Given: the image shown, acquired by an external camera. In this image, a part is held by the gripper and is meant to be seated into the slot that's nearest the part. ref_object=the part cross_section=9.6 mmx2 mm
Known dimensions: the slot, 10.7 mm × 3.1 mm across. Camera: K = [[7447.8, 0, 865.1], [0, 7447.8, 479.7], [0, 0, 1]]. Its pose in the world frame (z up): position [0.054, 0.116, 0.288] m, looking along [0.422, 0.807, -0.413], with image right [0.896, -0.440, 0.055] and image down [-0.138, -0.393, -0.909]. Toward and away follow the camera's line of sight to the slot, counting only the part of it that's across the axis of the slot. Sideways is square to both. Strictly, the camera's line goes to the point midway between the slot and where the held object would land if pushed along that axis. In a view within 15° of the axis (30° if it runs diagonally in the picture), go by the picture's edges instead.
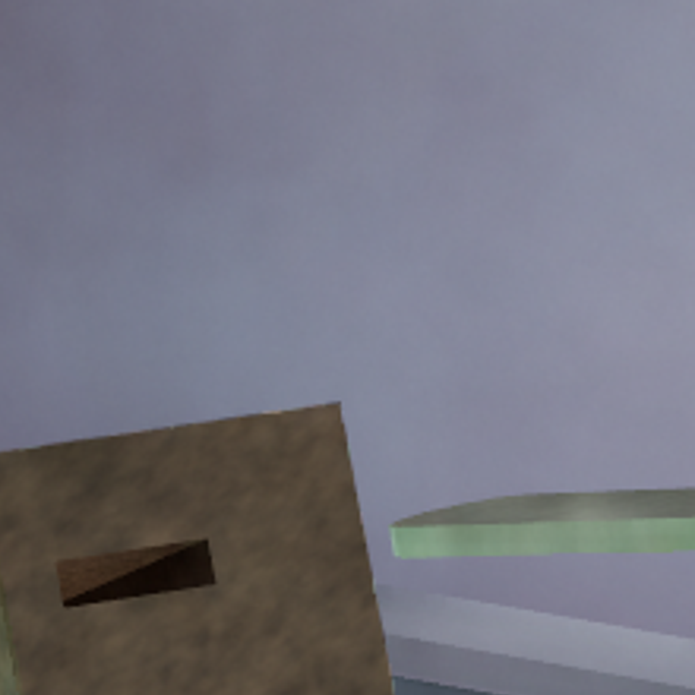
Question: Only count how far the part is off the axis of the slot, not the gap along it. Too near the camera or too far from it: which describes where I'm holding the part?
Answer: Too far from it.

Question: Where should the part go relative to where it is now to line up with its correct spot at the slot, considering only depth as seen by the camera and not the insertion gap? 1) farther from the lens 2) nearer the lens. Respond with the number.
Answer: 2

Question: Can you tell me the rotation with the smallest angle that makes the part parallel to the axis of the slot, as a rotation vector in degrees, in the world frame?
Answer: [-8, -4, -7]

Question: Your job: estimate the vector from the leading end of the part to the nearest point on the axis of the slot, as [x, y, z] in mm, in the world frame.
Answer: [-12.5, 1.0, 1.6]

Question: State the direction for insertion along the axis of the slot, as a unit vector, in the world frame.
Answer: [0.00, 0.85, -0.53]

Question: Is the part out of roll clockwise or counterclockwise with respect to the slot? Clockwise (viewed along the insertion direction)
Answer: Counterclockwise

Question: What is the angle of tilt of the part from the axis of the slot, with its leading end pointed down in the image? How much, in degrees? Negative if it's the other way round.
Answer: -10

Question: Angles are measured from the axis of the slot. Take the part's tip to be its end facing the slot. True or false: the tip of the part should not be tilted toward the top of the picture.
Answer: True

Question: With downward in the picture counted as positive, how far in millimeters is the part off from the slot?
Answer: +5 mm

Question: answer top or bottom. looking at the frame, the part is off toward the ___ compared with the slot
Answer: bottom

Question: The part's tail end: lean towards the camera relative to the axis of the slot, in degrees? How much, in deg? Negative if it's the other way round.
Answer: -6

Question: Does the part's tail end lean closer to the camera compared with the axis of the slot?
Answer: No

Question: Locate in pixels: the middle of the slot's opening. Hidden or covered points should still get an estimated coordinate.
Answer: (136, 573)

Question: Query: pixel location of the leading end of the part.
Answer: (428, 527)

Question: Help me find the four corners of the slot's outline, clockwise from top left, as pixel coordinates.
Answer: (55, 561), (207, 538), (216, 584), (63, 608)

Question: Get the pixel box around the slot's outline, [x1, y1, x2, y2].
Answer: [55, 538, 216, 608]

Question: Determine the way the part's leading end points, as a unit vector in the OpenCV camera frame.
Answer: [-0.54, 0.02, 0.84]

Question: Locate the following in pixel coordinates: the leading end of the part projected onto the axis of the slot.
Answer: (241, 526)
